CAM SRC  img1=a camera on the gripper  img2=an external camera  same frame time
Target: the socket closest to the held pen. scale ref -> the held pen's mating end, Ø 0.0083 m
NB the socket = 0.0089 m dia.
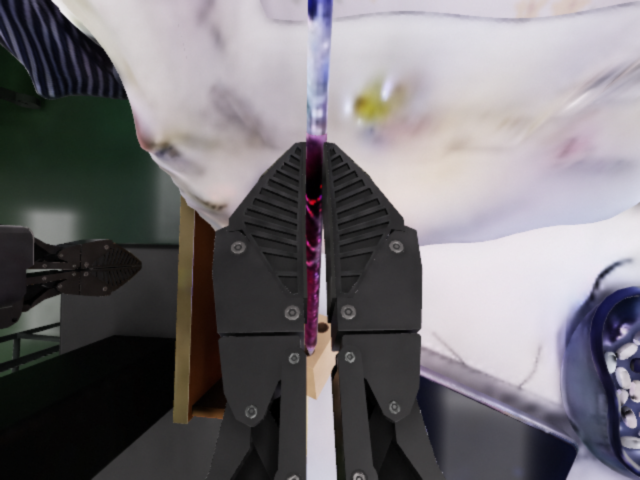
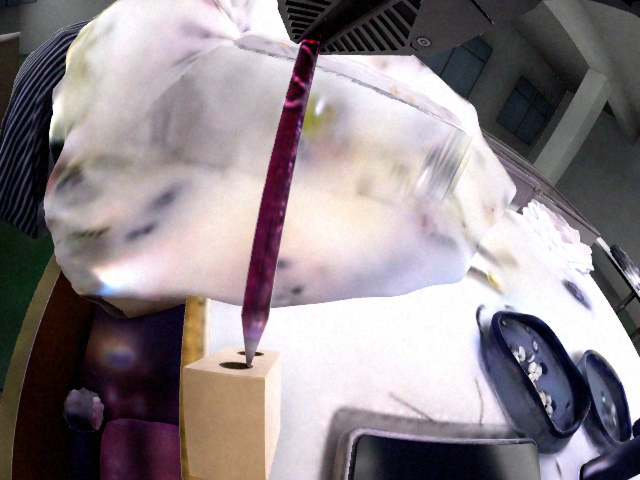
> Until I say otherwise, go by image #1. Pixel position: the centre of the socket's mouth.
(307, 350)
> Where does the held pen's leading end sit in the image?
(310, 355)
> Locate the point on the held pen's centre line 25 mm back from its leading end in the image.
(311, 332)
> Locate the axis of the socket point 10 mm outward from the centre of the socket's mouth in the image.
(306, 340)
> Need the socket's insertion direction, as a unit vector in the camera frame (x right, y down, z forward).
[0.05, 0.82, 0.56]
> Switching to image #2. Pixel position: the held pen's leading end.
(248, 366)
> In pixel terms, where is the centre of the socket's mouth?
(236, 365)
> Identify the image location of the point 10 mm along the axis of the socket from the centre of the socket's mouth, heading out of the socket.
(236, 333)
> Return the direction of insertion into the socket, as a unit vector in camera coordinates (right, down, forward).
[-0.04, 0.98, -0.22]
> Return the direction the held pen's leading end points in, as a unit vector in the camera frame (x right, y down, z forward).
[-0.13, 0.97, -0.22]
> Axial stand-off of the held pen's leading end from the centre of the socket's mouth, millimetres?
1.0 mm
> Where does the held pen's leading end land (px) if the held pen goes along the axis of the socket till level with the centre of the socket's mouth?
(248, 369)
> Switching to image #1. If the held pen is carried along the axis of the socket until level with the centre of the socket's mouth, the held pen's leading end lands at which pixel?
(310, 356)
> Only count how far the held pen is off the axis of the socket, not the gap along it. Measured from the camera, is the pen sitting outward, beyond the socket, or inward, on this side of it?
Inward
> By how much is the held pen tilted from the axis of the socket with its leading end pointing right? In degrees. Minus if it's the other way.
-5
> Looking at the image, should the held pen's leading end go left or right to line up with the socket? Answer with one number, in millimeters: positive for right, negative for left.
-1.8
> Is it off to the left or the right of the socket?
right
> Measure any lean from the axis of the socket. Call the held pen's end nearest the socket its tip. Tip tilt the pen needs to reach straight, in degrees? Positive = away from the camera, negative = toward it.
-3°
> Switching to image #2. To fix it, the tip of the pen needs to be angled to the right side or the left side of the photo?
It needs to be angled to the right side.
